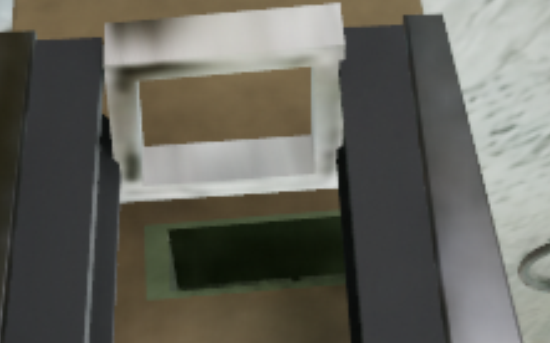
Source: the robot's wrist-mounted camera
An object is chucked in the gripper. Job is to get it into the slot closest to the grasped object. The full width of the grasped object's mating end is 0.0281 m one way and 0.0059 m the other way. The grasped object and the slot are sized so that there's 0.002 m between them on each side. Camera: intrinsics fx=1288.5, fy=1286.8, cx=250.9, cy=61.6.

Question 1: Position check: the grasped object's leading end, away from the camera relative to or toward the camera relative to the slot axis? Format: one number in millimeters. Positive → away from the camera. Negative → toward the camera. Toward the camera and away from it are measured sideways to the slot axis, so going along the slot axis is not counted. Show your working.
Leading end at (228, 175), slot at (283, 251)
Gap along the axis ≈ 20.9 mm
Pushed straight in, it lands at (236, 257)
Its miss has a component of 3.4 px toward the camera
Scale that way ≈ 6.3 px/mm
Offset = 3.4 / 6.3 = 0.5 mm
=> -0.5
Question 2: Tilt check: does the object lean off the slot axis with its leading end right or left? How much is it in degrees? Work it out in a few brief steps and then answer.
Leading end at (228, 175)
20 mm back along its center line: (216, 79)
If it were straight, that would be at (220, 79)
The difference has a component of 3.1 px left
At about 8.75 px/mm, that's 3.1 / 8.75 = 0.4 mm
Its back end leans asin(0.4 / 20) = 1° that way, so its leading end points right
=> Right, 1 deg
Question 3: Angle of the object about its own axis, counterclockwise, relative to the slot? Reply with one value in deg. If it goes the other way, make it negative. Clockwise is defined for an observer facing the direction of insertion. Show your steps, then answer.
Across its leading end, its midline runs from (118, 183) to (338, 167)
Matched to the slot, that would run from (118, 185) to (338, 165)
So it's rolled about 1° clockwise
=> -1
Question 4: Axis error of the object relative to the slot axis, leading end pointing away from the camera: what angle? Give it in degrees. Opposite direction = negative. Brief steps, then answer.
If it were straight, the object would be seen about 33° from end-on
It's seen about 34° from end-on
Its back end leans 34 - 33 = 1° away from the camera, so its leading end points toward the camera
=> -1
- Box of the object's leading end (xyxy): [118, 148, 341, 202]
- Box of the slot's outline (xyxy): [167, 211, 403, 291]
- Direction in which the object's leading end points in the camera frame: [0.05, 0.62, 0.78]
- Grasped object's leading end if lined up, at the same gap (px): (281, 168)
